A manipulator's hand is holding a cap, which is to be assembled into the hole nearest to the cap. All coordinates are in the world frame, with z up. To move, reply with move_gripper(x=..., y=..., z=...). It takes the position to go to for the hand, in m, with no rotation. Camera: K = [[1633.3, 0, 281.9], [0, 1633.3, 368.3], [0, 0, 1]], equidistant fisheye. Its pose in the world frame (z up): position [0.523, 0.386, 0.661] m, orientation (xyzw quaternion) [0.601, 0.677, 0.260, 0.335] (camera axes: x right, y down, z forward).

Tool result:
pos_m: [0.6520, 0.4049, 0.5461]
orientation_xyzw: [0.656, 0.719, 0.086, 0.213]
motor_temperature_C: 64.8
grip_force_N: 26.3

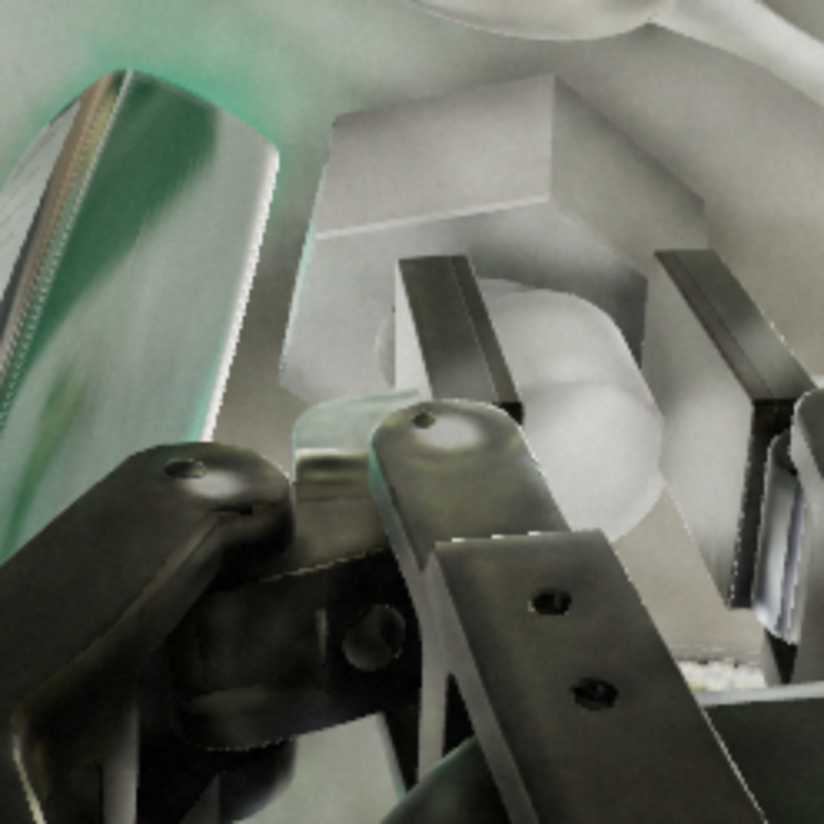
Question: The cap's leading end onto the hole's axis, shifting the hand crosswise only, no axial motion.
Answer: move_gripper(x=0.6539, y=0.4003, z=0.5461)
